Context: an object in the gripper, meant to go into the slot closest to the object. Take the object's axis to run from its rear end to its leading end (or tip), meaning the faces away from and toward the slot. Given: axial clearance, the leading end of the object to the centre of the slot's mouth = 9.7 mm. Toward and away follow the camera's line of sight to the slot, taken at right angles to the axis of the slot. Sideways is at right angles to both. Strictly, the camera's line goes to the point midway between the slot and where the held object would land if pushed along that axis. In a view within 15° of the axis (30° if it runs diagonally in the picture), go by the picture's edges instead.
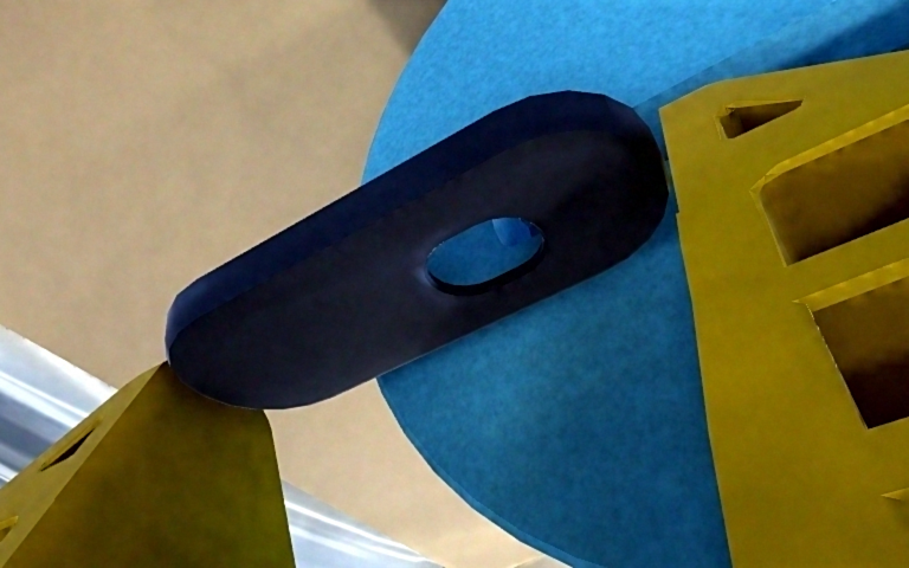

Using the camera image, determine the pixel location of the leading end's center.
x=458, y=326
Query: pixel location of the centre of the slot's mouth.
x=713, y=106
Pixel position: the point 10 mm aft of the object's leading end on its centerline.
x=402, y=279
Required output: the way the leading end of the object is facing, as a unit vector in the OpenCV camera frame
[0.51, 0.47, 0.72]
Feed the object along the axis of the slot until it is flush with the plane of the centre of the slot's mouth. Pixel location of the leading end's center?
x=505, y=357
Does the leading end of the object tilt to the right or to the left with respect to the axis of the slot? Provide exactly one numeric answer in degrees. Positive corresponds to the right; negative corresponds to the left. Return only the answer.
-4
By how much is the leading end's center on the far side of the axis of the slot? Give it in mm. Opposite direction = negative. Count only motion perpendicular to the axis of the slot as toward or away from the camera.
-7.4
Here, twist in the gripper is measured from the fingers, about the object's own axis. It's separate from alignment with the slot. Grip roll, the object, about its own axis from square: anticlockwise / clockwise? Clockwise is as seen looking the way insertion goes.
Anticlockwise
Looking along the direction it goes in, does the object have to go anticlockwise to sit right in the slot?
No
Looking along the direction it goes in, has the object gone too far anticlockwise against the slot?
Yes
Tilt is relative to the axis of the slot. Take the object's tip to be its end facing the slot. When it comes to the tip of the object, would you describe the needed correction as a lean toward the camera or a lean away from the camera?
Away
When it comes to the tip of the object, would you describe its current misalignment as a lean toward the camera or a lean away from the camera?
Toward
